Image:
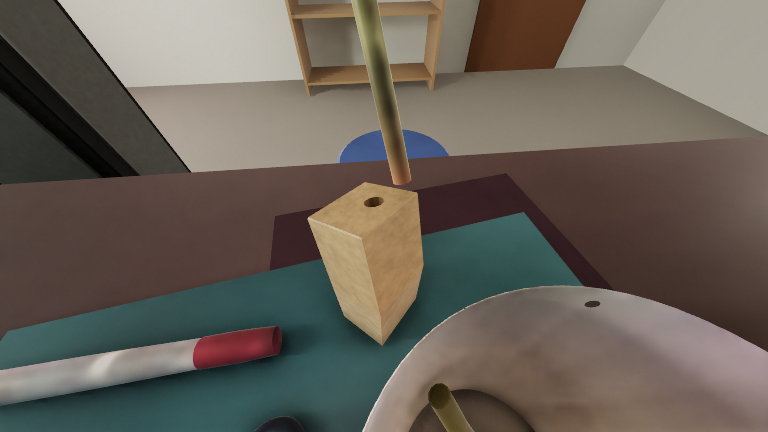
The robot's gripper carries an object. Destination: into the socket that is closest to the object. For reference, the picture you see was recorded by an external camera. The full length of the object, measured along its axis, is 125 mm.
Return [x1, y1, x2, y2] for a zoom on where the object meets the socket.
[340, 90, 480, 230]
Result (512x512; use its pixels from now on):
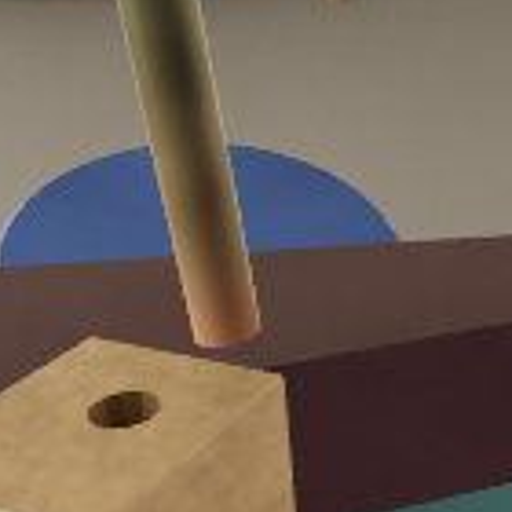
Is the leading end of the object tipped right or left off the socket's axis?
Right
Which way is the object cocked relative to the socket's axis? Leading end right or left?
Right
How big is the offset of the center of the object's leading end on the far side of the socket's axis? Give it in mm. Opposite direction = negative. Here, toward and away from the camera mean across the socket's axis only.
0.5
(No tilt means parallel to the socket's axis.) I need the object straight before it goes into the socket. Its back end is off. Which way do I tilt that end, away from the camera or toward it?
Toward the camera.
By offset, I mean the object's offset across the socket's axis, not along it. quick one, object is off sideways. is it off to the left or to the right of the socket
to the right
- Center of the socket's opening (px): (124, 409)
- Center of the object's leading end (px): (228, 333)
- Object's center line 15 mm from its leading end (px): (193, 163)
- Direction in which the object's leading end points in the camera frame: [0.23, 0.85, 0.48]
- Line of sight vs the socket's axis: 62 degrees
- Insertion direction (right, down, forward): [0.15, 0.84, 0.52]
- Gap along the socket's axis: 5.7 mm
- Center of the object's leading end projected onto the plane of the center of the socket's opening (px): (234, 389)
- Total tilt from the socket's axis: 5 degrees
